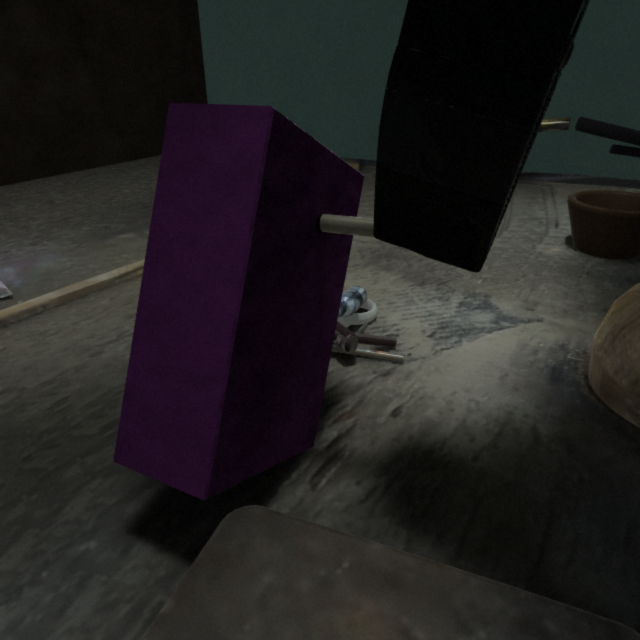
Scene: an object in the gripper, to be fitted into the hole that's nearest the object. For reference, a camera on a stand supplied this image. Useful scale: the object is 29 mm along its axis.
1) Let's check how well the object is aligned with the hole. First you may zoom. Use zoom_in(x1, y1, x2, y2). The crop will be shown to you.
zoom_in(290, 170, 390, 270)
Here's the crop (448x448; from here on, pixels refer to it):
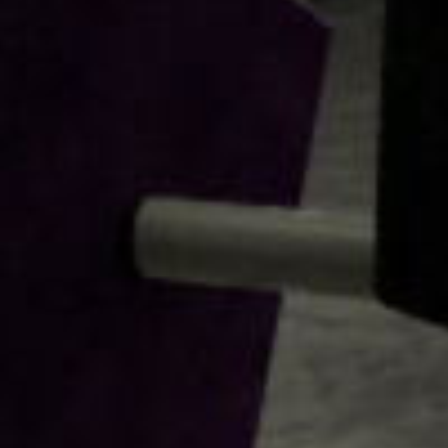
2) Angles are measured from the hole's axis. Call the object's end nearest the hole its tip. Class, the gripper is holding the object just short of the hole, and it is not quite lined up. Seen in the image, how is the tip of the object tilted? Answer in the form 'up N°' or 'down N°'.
down 3°
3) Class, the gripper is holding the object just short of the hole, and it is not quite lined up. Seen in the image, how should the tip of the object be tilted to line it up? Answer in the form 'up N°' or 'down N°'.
up 3°
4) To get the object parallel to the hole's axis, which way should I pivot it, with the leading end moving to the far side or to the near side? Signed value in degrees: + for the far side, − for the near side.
3
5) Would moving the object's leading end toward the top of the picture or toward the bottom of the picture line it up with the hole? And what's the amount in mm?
down, 0.4 mm
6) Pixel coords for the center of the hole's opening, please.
[138, 242]
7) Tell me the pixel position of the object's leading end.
[149, 236]
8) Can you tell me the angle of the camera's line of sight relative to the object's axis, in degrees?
67°
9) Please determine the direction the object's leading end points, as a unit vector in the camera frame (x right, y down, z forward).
[-0.91, -0.14, 0.38]
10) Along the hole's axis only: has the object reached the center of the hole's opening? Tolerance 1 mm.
yes
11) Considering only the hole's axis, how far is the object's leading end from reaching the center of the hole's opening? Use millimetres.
0.4 mm
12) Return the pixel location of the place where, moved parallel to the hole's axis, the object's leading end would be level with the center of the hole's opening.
[143, 236]
